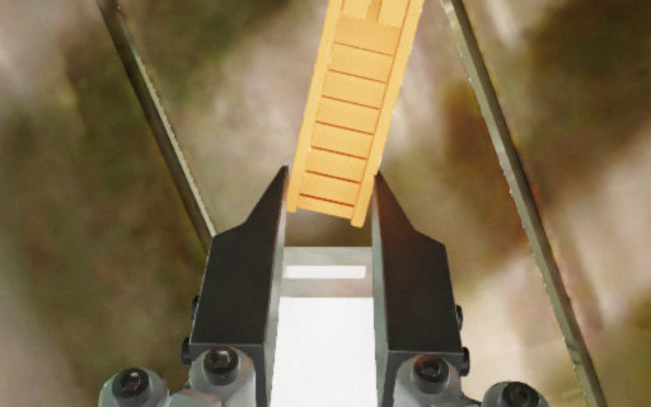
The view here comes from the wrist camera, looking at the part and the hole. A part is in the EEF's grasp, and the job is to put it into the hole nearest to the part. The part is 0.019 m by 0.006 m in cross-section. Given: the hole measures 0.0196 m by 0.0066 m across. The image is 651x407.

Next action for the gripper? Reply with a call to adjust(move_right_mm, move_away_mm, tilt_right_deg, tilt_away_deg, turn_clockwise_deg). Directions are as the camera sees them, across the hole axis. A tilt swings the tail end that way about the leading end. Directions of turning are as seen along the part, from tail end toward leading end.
adjust(-0.4, -2.1, -15, 4, 4)
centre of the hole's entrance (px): (324, 271)
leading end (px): (323, 214)
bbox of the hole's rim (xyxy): [282, 265, 366, 278]
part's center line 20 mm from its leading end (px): (342, 136)
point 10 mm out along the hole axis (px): (322, 233)
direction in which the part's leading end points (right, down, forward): [-0.22, 0.89, 0.40]
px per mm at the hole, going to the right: 4.2
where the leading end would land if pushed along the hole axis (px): (326, 268)
